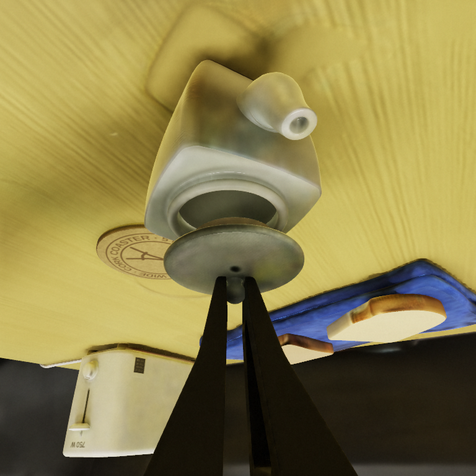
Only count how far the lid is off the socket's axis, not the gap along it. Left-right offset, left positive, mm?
-2 mm
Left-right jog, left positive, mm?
2 mm
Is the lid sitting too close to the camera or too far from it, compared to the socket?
Too far
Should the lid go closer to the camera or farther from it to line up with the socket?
Closer
